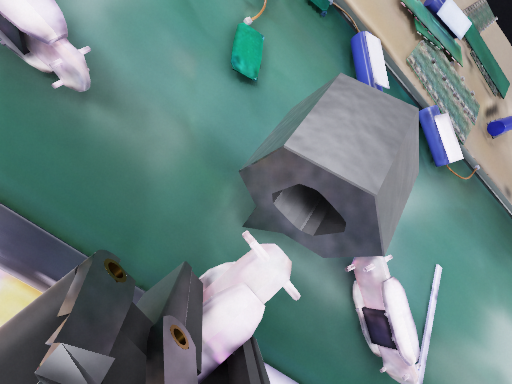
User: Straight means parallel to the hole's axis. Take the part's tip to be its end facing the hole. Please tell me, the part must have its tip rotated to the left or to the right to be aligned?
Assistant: To the left.
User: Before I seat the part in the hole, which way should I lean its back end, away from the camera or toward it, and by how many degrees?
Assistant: Toward the camera, by 19.6 degrees.
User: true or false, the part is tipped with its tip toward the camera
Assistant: true
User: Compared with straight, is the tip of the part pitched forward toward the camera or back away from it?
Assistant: The tip is pitched forward toward the camera.
